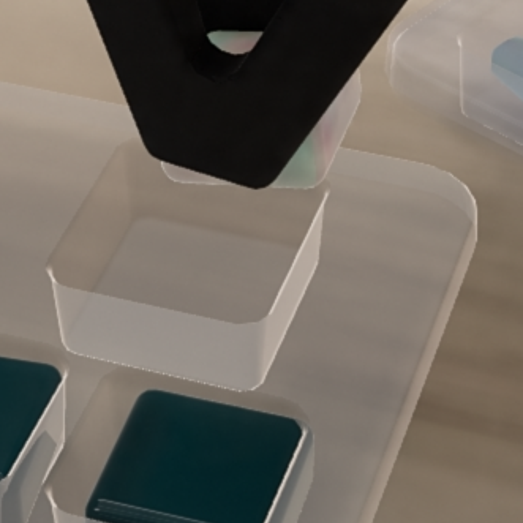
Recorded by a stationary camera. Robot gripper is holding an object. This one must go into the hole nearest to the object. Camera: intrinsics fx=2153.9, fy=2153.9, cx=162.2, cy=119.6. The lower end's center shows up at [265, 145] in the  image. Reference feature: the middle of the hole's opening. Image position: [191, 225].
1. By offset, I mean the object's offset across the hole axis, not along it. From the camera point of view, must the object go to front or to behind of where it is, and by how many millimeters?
To behind, 3.8 mm
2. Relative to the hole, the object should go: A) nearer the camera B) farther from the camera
B
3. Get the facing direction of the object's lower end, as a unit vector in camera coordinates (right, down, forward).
[0.14, 0.86, 0.49]
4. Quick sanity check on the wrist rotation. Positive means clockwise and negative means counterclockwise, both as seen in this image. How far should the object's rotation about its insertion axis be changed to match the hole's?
2.8°
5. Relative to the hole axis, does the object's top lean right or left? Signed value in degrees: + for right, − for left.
-6.5
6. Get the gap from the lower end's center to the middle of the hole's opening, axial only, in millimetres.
14.8
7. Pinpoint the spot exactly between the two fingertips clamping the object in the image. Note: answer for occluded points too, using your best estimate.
[228, 118]
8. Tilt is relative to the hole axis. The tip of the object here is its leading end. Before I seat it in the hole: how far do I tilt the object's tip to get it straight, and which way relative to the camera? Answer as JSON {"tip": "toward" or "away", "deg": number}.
{"tip": "away", "deg": 7.5}
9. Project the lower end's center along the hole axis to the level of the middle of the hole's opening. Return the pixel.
[265, 244]
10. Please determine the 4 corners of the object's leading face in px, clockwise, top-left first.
[213, 98], [365, 103], [322, 197], [161, 189]
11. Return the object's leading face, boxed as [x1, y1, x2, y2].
[161, 98, 365, 197]
